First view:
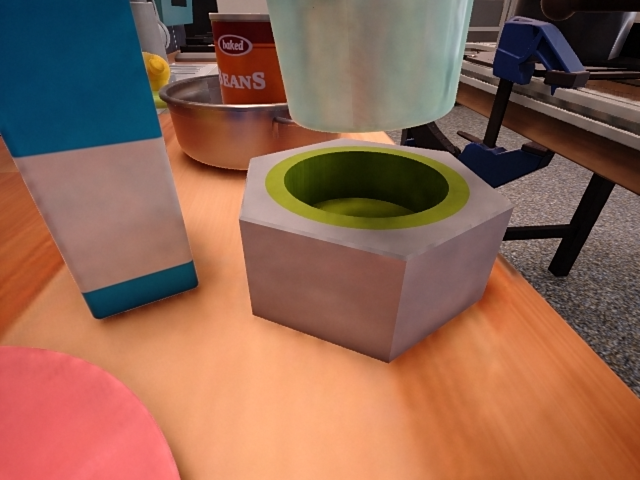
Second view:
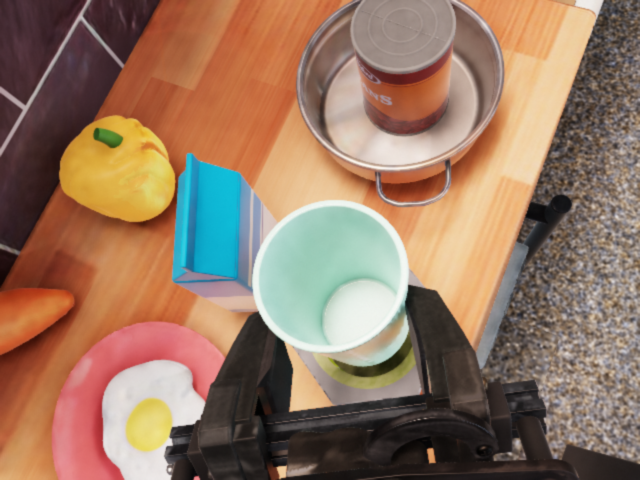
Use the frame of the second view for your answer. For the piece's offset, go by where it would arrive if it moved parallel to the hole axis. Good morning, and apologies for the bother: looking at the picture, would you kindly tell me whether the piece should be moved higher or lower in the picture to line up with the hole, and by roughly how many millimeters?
Lower, by 1 mm
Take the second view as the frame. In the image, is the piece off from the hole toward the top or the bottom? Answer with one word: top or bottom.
top
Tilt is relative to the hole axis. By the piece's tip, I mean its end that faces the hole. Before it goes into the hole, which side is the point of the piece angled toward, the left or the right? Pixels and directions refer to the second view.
It's angled toward the right.
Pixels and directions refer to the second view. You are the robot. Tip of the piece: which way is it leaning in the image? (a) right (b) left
a
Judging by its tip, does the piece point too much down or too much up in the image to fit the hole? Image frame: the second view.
down
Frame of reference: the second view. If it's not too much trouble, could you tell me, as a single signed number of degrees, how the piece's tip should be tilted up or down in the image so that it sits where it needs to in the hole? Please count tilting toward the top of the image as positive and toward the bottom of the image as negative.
+4°
